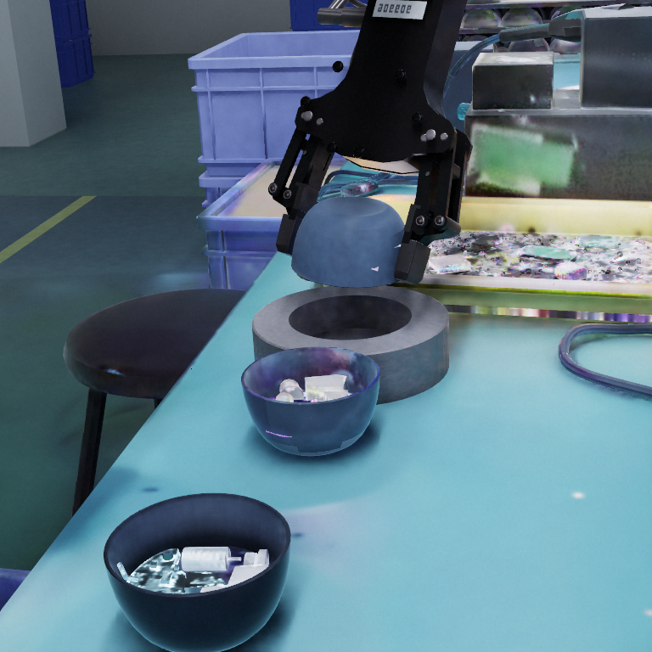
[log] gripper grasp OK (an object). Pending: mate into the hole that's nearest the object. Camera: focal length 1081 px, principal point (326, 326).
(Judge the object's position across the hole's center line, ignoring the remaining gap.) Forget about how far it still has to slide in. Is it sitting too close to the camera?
No
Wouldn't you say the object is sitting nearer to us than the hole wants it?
No
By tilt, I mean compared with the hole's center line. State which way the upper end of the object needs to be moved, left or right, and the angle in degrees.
Left, 4 degrees
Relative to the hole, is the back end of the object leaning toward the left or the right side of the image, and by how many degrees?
Toward the right side, 4 degrees
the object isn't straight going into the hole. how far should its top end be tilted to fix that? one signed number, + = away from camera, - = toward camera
+2°
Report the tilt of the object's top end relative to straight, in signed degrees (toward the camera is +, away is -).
+2°
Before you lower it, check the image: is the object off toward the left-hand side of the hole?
No
